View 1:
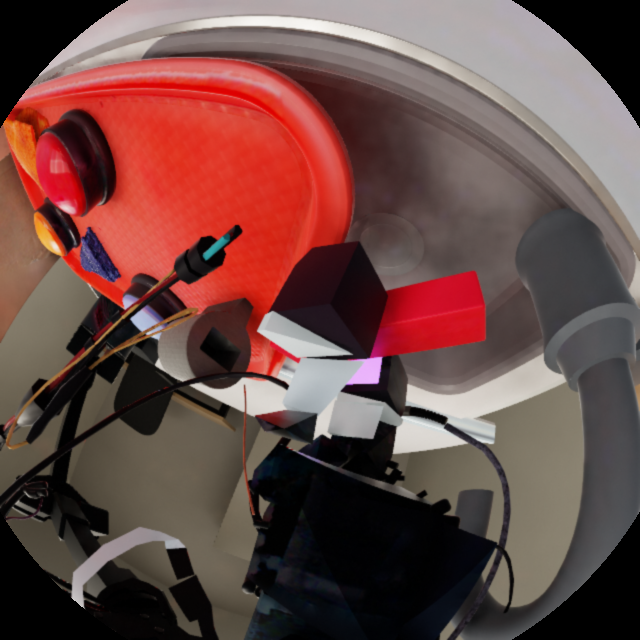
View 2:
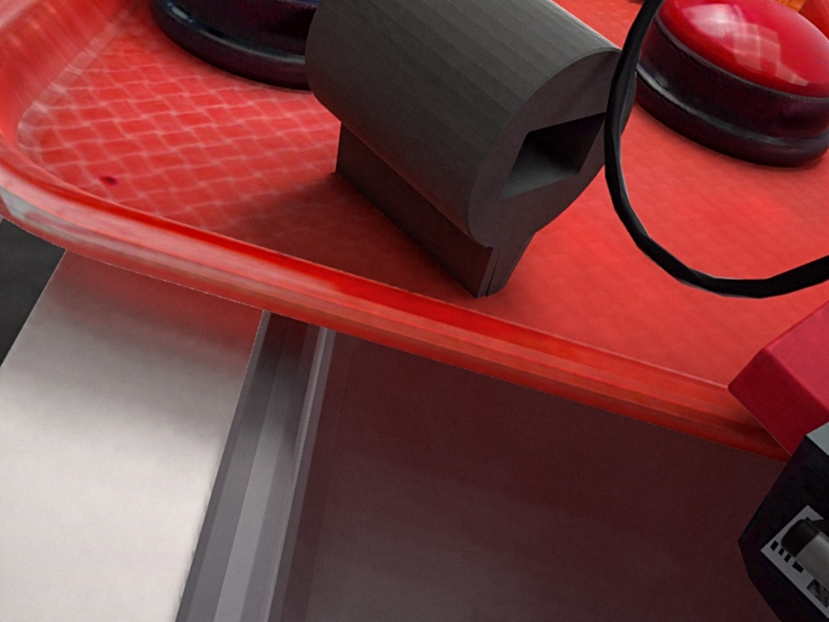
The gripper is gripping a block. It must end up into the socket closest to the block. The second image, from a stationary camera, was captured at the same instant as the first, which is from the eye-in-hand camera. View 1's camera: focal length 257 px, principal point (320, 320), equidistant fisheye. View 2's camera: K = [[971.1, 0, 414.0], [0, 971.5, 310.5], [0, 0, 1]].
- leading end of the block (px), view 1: (289, 343)
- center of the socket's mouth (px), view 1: (221, 349)
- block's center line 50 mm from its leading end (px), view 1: (393, 324)
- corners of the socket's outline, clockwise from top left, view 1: (212, 325), (241, 351), (230, 372), (199, 348)
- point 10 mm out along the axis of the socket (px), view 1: (229, 349)
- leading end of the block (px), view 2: (780, 340)
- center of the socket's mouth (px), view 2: (554, 154)
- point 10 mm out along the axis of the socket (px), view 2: (588, 181)
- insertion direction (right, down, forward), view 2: [-0.64, -0.63, 0.44]
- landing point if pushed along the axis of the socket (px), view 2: (557, 161)
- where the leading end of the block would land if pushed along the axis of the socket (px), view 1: (220, 345)

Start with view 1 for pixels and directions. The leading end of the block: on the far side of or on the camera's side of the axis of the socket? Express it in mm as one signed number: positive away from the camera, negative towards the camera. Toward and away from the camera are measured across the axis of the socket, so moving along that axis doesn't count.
0

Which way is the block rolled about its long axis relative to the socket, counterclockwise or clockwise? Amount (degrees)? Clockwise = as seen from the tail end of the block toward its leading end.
counterclockwise, 11°

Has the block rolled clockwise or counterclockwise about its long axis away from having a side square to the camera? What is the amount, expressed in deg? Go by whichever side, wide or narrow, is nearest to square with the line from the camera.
clockwise, 31°

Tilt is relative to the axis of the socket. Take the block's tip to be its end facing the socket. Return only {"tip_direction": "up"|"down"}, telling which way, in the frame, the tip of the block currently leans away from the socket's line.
{"tip_direction": "down"}

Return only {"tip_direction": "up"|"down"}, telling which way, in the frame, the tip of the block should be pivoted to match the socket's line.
{"tip_direction": "up"}

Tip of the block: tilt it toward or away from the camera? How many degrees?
Away, 4°

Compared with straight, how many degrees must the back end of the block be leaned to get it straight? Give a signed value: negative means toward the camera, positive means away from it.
-4°
